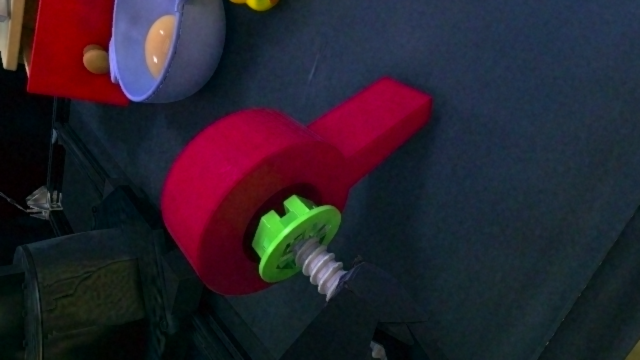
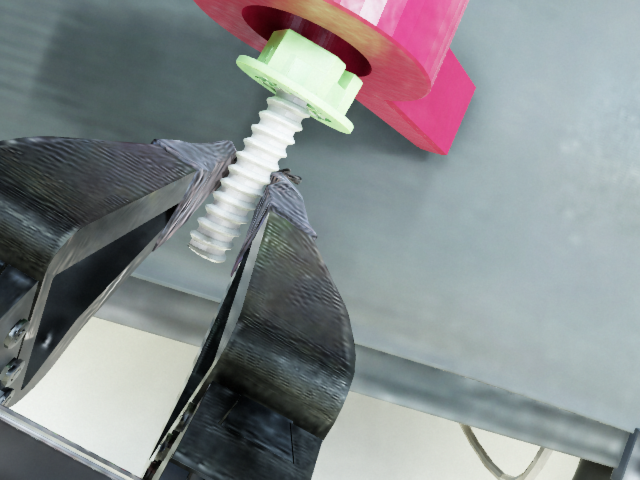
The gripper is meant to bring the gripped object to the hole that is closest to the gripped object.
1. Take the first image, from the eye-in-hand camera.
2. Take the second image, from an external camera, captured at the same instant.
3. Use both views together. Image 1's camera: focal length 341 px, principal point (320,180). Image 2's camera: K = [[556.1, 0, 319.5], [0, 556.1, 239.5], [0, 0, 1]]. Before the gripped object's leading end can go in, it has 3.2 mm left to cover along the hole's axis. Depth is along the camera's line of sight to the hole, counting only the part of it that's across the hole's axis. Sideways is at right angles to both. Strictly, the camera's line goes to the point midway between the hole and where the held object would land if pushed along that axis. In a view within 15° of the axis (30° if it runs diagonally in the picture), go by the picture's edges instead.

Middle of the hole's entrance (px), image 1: (285,224)
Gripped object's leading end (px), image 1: (282,221)
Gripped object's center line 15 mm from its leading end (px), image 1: (308,251)
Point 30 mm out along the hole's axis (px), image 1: (338,276)
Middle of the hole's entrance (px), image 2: (306,43)
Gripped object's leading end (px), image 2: (318,55)
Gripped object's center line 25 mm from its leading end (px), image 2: (269,140)
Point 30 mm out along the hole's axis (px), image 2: (263,147)
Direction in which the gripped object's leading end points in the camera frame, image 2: [0.52, -0.85, -0.09]
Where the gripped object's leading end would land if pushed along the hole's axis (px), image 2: (323,44)
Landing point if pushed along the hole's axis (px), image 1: (277,216)

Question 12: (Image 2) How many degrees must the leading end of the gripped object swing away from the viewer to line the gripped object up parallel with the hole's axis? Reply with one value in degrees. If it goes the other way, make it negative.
4

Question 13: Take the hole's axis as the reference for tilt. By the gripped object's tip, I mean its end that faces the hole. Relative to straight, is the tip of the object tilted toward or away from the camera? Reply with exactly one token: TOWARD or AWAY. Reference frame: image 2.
TOWARD

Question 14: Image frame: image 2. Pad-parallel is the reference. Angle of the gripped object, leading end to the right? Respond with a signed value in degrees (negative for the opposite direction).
0

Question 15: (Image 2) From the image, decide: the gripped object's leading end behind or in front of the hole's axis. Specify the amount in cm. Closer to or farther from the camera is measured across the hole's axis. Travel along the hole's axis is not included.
0.6 cm in front

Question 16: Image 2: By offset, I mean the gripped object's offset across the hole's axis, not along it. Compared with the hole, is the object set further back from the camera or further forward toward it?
Further forward

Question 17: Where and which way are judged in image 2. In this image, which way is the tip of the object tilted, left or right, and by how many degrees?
Right, 8 degrees

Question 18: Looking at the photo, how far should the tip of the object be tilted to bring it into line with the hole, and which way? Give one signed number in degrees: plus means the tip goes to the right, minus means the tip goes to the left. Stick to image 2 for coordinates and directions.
-8°

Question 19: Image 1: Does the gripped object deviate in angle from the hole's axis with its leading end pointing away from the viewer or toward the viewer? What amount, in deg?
8° toward

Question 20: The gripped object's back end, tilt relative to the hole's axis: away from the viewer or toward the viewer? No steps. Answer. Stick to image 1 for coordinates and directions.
Away
